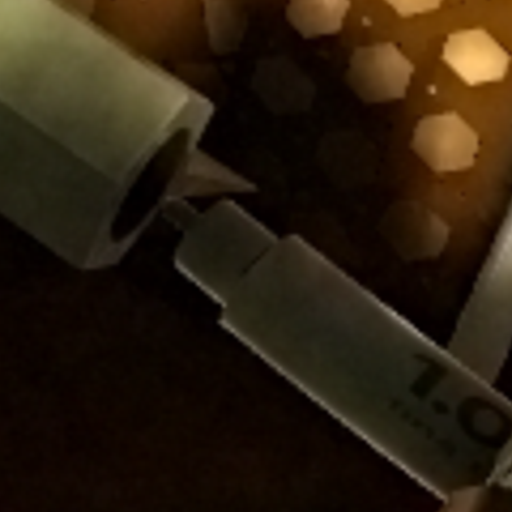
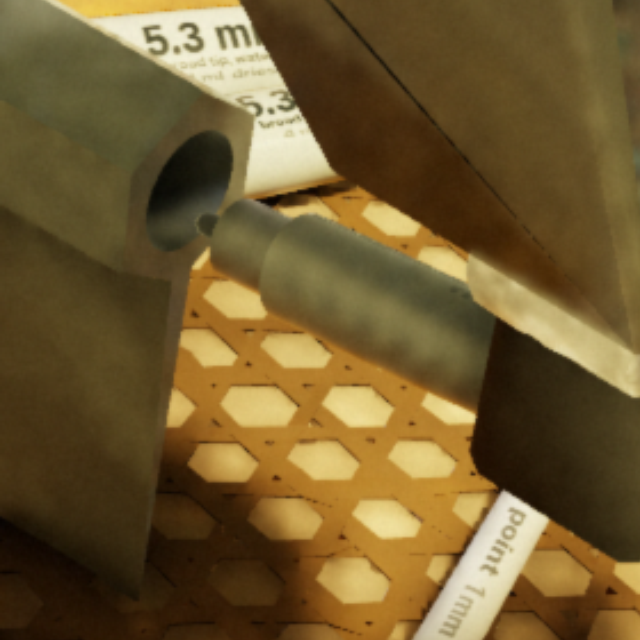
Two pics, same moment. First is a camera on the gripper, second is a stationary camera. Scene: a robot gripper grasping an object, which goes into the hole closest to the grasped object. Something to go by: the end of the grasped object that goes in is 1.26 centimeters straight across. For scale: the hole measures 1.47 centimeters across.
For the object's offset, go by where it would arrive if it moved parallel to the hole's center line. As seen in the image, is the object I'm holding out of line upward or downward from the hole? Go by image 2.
downward
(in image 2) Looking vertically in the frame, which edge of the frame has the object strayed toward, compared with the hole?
The bottom edge
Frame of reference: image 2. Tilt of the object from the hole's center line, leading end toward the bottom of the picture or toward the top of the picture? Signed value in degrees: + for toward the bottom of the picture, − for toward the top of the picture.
3.4
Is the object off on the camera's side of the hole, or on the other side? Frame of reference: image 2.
the other side
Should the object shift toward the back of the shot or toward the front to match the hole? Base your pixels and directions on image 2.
Toward the front
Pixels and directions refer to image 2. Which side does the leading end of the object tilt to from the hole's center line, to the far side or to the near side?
far side
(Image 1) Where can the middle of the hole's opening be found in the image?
(150, 185)
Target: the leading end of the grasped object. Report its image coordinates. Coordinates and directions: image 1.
(166, 201)
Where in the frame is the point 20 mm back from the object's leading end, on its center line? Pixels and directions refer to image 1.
(306, 321)
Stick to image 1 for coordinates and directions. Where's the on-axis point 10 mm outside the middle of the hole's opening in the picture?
(227, 238)
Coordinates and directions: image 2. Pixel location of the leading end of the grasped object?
(199, 220)
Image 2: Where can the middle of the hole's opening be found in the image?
(190, 191)
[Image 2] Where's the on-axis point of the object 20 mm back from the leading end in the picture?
(346, 291)
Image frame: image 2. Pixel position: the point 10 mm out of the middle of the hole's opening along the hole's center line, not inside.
(268, 235)
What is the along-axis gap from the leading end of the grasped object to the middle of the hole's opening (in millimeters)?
1.9
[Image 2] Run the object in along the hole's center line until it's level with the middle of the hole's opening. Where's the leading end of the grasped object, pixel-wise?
(184, 211)
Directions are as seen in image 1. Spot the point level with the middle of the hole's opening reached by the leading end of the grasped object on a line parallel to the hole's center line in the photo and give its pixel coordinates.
(152, 191)
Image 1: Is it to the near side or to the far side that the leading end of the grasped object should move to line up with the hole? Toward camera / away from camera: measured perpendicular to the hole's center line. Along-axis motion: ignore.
near side
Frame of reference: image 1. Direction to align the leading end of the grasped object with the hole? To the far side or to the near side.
near side
